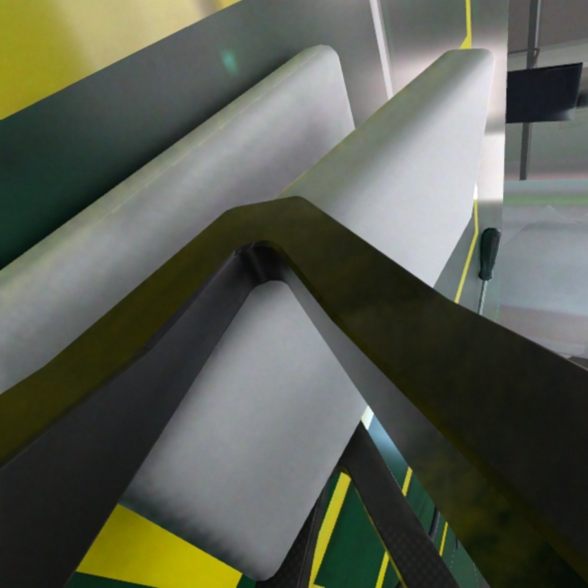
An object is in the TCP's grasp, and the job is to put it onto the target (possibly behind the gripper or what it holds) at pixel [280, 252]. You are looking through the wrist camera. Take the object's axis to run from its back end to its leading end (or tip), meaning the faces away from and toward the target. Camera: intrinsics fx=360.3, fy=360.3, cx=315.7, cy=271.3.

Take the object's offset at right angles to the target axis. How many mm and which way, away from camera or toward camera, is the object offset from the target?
3.4 mm away from the camera.
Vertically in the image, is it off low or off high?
High
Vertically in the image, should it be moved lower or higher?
Lower
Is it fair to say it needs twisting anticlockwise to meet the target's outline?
Yes
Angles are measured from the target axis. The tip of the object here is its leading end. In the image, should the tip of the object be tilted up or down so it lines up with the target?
down
